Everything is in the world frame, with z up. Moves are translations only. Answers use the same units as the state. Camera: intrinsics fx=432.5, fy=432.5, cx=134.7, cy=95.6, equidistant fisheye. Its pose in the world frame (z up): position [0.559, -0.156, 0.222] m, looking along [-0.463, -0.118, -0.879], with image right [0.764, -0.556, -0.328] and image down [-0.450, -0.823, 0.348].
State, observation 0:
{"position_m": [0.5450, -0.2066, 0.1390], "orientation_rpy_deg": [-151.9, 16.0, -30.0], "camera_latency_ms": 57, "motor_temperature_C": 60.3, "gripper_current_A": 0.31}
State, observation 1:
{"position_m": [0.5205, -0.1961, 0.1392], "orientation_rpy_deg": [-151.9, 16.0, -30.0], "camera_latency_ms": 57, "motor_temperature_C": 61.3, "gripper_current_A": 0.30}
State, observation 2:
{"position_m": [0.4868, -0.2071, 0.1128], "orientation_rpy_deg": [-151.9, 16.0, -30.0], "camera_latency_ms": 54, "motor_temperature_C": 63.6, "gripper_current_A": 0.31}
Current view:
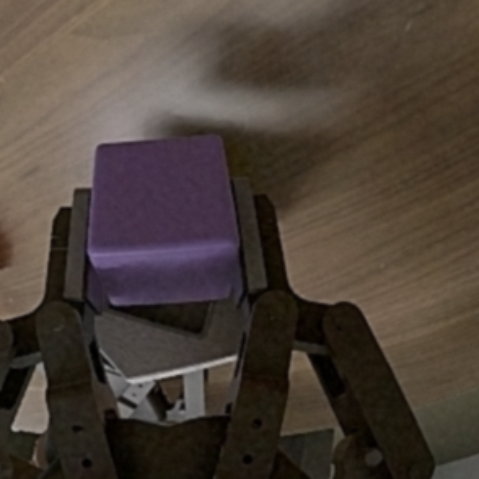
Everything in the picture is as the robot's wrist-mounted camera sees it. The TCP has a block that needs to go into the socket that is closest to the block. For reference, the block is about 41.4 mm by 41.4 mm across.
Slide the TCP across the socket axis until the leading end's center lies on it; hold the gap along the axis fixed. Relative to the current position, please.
[-0.0014, -0.0008, 0.0028]
